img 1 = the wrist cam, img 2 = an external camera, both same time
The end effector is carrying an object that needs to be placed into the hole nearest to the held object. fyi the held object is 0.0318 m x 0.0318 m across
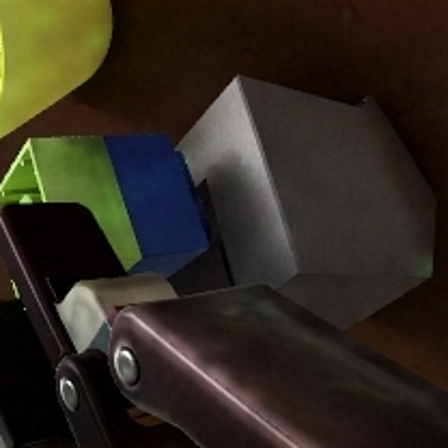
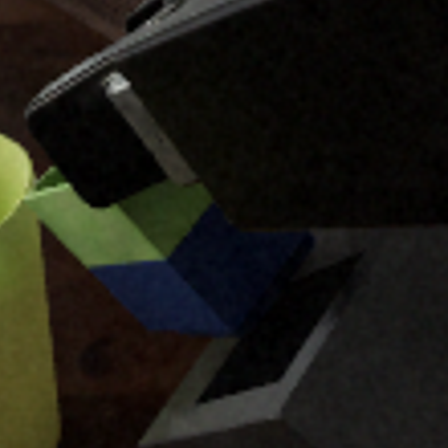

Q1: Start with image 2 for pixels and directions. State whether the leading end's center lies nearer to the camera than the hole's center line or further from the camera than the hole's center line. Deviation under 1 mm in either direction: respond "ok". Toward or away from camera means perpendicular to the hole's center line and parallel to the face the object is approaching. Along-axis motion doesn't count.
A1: Further
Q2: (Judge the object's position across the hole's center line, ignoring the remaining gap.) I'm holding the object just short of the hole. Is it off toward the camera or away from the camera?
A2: It's off away from the camera.
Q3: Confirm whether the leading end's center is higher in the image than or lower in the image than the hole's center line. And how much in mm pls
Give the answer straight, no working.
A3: Higher, 2 mm
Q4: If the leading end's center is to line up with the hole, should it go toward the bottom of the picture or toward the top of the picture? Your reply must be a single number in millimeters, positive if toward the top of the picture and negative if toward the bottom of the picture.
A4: -2
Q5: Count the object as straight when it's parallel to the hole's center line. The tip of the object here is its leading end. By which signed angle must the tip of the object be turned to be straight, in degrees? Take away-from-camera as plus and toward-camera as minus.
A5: -11.0°
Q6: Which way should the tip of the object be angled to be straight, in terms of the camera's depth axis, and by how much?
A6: Toward the camera, 11.0°
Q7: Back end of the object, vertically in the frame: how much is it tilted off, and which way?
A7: 3.8°, up
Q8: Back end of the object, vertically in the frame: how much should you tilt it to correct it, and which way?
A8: 3.8°, down
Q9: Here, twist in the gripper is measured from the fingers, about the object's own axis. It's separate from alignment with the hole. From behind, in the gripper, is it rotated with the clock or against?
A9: with
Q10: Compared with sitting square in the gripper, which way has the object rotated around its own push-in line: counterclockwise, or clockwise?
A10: It has rotated clockwise, by 19.4 degrees.
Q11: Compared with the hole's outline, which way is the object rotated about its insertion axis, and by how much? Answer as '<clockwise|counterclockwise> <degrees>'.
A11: clockwise 5.4
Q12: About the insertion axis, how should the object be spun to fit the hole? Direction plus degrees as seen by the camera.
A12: CCW 5.4°
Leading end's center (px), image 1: (172, 213)
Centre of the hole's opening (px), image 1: (187, 259)
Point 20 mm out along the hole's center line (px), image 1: (123, 255)
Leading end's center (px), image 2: (247, 287)
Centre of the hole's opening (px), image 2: (277, 329)
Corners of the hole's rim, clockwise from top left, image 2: (275, 288), (367, 249), (280, 381), (193, 406)
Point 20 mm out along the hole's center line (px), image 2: (203, 258)
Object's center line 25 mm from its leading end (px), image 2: (168, 199)
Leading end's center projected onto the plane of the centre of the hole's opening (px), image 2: (271, 311)
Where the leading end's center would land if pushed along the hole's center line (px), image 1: (194, 215)
